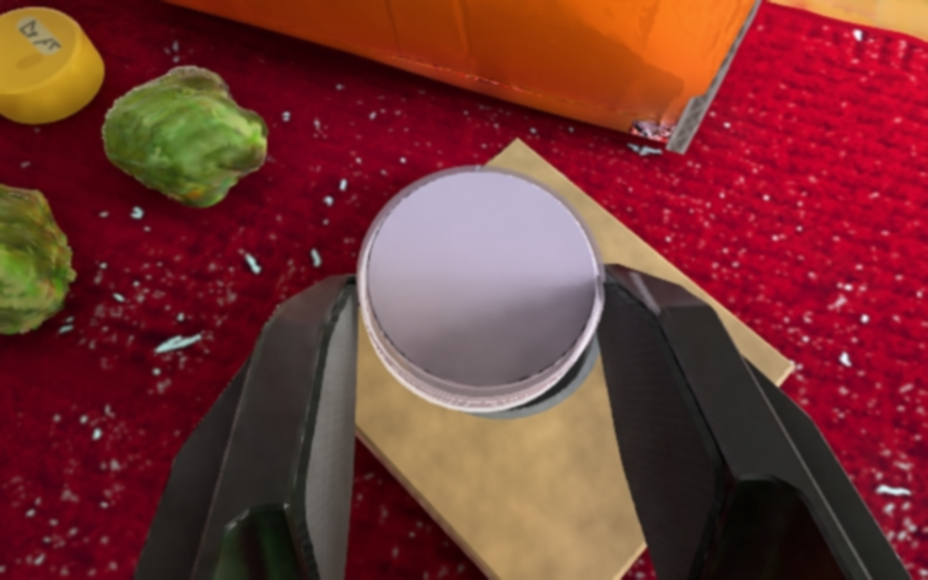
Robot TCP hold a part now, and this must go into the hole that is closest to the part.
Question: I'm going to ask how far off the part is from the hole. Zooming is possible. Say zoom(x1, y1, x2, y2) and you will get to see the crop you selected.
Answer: zoom(270, 80, 770, 580)
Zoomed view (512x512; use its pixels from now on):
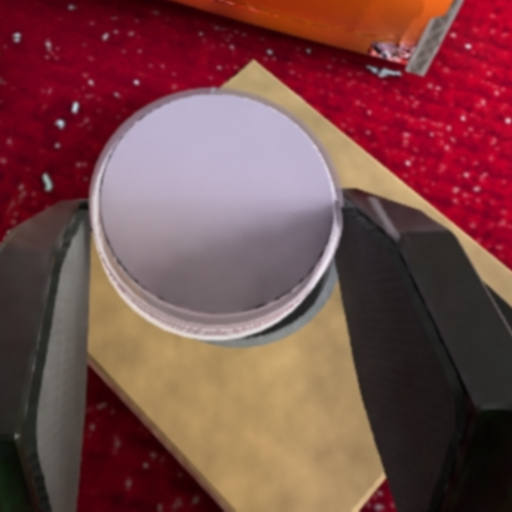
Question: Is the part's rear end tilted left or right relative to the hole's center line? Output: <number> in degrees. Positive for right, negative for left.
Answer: 1
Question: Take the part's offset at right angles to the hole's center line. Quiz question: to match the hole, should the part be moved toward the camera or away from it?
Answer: Away from it
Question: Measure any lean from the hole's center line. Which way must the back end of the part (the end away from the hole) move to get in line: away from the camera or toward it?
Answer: Away from the camera
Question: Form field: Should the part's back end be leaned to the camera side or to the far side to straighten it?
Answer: The back end should be leaned 3° to the far side.
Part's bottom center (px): [212, 226]
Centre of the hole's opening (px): [235, 241]
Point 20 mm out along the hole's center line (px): [243, 201]
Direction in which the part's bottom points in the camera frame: [-0.04, 0.34, 0.94]
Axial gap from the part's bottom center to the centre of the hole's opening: 28 mm
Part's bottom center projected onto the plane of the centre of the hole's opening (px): [206, 278]
